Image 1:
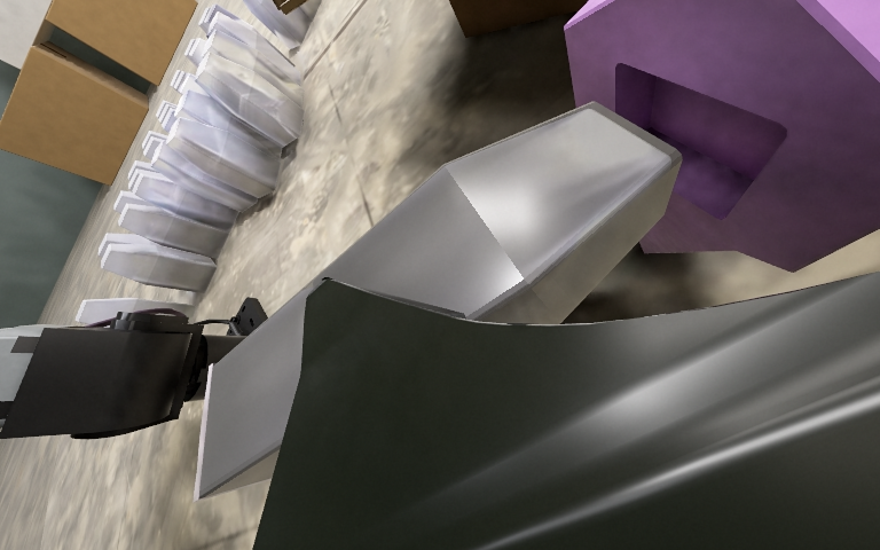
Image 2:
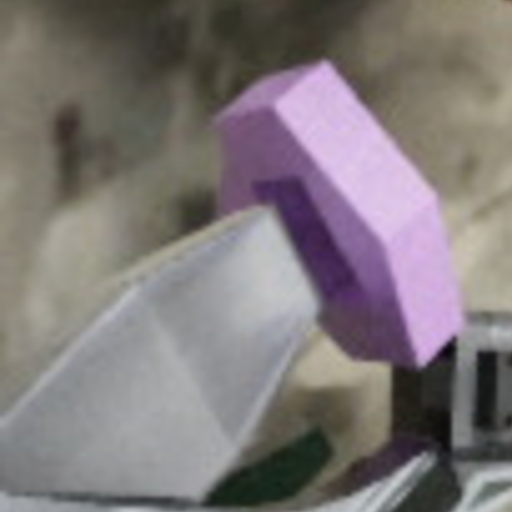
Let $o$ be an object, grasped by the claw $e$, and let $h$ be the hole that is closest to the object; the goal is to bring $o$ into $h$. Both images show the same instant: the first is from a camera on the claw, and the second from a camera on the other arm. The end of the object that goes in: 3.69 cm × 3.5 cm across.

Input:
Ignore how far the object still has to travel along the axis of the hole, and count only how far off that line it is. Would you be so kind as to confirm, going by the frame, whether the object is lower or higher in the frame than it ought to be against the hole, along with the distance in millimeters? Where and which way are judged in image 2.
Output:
Higher, 3.3 mm
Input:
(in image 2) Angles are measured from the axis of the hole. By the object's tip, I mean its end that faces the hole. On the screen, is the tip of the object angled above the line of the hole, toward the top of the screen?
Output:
No
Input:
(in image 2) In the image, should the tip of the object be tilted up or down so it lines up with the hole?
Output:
up
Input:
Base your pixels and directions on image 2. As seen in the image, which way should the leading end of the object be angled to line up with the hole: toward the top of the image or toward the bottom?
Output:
top
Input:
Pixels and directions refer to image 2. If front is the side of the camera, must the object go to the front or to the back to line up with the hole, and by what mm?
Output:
To the back, 3.1 mm.
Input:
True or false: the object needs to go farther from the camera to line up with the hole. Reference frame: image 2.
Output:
True
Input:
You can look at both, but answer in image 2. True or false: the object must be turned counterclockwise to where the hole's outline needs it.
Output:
False
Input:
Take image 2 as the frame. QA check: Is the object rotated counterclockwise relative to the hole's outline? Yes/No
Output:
Yes
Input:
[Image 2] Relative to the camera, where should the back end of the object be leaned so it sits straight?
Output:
Away from the camera
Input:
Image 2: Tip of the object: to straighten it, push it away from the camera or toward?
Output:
Toward
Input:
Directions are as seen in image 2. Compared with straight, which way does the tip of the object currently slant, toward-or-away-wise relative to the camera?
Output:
Away from the camera
